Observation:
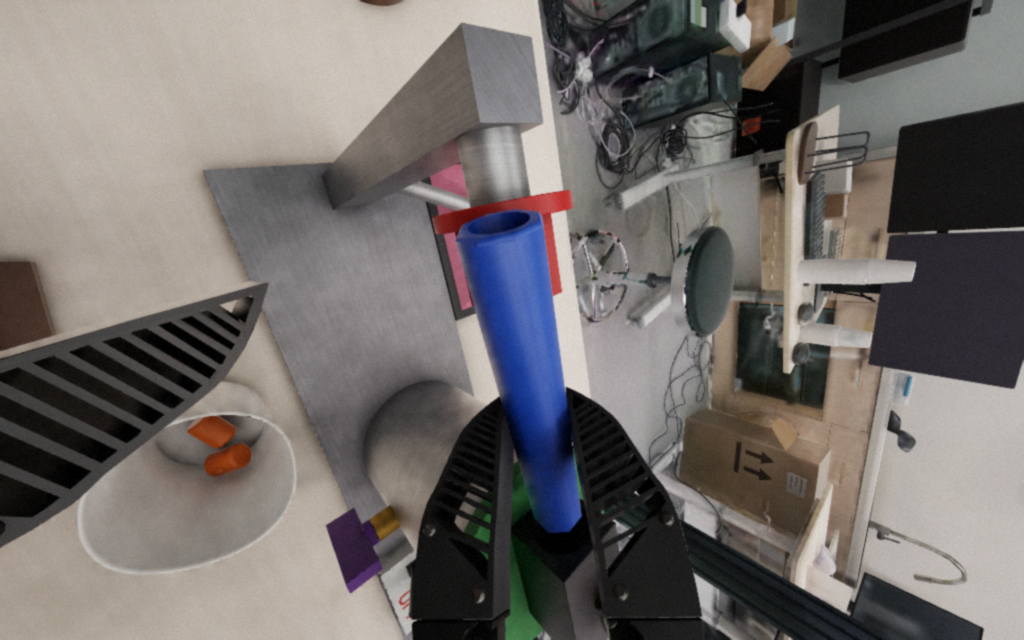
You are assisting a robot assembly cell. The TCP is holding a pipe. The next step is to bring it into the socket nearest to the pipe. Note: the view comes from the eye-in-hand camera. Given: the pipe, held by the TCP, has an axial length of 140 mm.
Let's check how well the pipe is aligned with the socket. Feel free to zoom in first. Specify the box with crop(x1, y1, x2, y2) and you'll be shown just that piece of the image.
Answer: crop(430, 330, 740, 640)
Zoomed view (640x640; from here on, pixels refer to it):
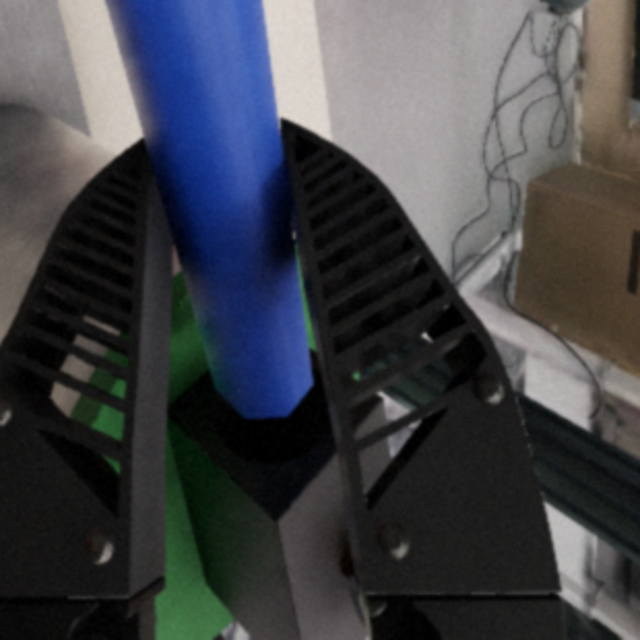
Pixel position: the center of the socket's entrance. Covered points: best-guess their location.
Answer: (270, 404)
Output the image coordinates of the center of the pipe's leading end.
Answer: (263, 369)
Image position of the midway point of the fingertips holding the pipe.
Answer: (222, 156)
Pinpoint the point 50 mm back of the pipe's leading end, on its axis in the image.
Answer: (235, 235)
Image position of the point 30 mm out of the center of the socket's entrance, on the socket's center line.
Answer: (252, 306)
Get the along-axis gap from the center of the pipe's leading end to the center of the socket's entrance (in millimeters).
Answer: 13.7 mm
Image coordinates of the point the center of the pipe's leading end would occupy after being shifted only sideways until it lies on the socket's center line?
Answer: (262, 360)
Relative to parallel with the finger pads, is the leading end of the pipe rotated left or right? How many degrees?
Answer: left, 0.2°
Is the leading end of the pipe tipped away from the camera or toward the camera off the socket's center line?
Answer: away
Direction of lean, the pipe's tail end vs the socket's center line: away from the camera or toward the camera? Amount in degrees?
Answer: toward, 14.6°
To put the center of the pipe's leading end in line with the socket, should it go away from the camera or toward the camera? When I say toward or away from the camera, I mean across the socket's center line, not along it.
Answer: away
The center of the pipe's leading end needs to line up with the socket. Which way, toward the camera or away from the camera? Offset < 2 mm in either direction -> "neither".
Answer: away
